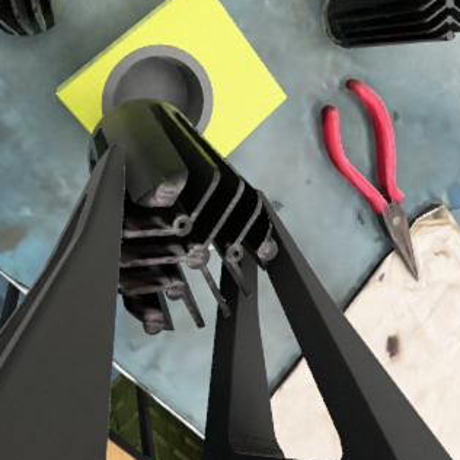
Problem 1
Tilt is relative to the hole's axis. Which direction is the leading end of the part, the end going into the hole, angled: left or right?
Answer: right

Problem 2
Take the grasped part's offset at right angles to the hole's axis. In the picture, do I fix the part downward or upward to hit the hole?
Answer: Fix it upward in the picture.

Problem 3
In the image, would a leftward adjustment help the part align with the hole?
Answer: No

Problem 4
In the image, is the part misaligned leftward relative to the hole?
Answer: Yes

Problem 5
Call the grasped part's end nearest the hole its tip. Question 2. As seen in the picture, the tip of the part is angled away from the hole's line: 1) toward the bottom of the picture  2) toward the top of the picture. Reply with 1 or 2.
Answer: 2

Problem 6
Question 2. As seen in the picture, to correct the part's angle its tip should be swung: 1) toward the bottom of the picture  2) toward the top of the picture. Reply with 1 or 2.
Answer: 1

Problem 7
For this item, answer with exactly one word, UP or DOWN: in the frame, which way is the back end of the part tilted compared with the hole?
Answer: DOWN
